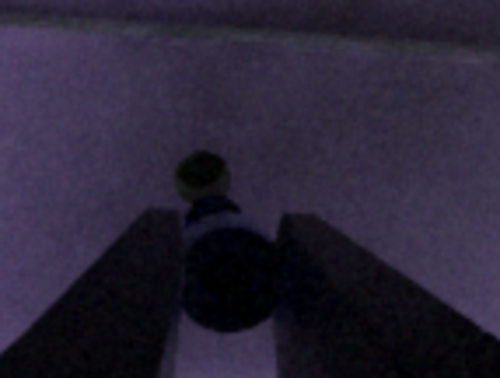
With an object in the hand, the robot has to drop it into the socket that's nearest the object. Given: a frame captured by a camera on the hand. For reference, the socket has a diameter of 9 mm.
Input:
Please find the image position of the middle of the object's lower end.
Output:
(214, 221)

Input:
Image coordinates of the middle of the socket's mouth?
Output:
(202, 179)

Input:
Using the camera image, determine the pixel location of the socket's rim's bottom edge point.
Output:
(201, 206)

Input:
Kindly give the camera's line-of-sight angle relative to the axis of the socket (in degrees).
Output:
12°

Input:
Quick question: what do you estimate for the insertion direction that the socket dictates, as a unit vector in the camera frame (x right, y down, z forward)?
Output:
[0.08, -0.06, 0.99]

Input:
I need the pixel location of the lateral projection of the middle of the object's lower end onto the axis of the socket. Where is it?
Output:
(207, 204)

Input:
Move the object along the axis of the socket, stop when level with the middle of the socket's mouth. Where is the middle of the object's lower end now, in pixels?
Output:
(208, 194)

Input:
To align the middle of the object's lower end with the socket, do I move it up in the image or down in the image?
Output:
up

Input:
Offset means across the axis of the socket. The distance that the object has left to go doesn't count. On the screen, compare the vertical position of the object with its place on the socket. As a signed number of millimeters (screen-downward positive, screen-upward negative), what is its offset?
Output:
+3 mm

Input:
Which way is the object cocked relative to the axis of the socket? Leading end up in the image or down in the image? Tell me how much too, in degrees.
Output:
0°
